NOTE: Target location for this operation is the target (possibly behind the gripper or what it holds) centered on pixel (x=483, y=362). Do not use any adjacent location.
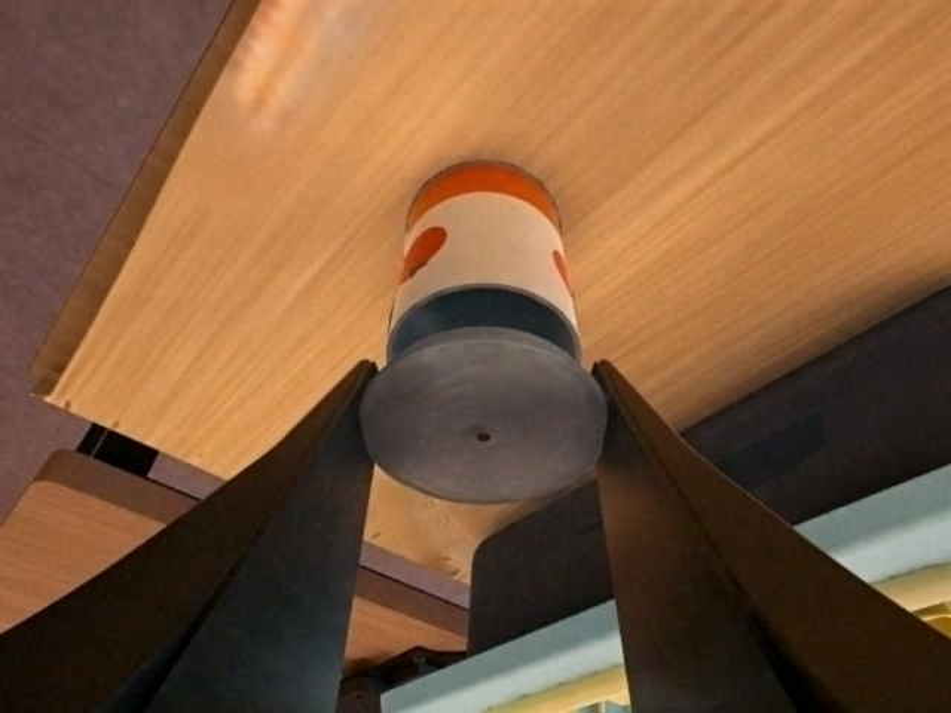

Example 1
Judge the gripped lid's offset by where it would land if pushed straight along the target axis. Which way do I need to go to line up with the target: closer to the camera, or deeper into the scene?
Deeper into the scene.
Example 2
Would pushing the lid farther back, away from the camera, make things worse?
No
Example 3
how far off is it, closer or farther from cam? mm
closer, 7.5 mm
